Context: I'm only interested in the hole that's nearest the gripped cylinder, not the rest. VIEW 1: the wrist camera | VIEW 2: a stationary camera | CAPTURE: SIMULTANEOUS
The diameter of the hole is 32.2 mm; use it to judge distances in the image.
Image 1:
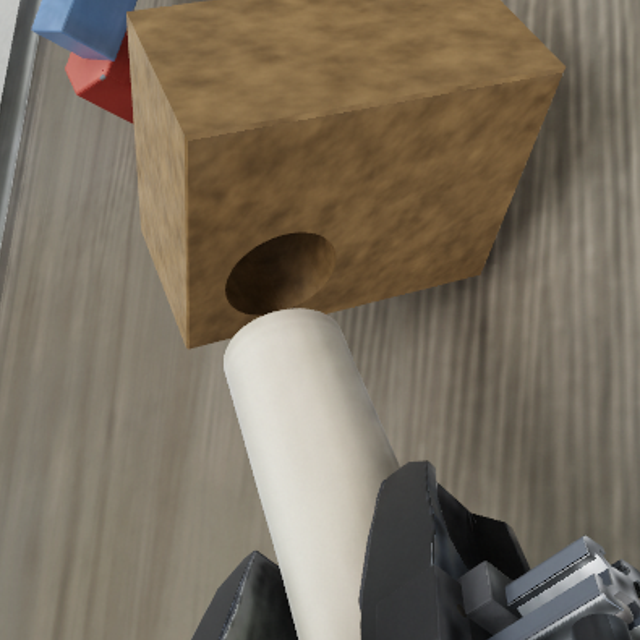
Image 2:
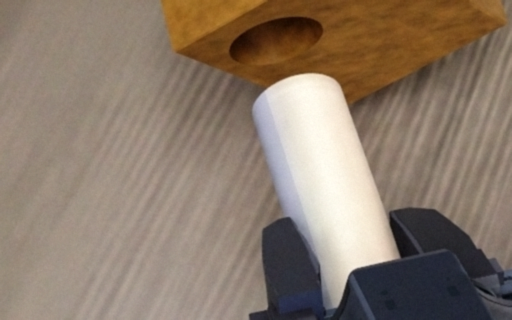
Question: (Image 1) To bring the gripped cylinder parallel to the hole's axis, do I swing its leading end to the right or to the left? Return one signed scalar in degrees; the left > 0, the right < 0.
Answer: 4
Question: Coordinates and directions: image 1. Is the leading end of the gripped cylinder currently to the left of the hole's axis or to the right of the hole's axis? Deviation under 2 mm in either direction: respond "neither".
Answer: Left
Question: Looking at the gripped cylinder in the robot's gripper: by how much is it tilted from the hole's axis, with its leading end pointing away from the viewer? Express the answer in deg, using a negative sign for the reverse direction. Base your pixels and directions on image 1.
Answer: 9
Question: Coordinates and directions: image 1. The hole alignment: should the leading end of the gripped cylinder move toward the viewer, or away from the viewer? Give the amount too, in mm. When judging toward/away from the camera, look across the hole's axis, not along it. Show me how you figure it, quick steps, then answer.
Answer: Image 1: leading end at (283, 350), hole at (281, 275)
Image 2: leading end at (296, 100), hole at (276, 41)
Let g be the gap along the axis, d the offset away from image 1's camera, and s the offset to the right in image 1
s ≈ -8.0 mm
In image 1 it looks 16.2 mm out along the axis: 0.8 g + 0.59 d + 0.01 s = 16.2
In image 2 it looks 1.2 mm across the axis (right is positive): -0.66 d + 0.75 s = 1.2
Solving: g = 28.4 mm, d = -10.9 mm
So: 10.9 mm away
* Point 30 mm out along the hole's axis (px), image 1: (325, 362)
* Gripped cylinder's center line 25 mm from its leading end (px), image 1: (312, 433)
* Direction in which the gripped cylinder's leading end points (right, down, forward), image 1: [-0.24, -0.68, 0.69]
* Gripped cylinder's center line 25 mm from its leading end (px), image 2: (317, 165)
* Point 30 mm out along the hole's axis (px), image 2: (298, 122)
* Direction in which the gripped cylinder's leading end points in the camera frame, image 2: [-0.25, -0.82, 0.52]
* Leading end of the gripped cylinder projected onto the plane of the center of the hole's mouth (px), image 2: (275, 23)
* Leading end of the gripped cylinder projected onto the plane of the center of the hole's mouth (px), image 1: (243, 266)
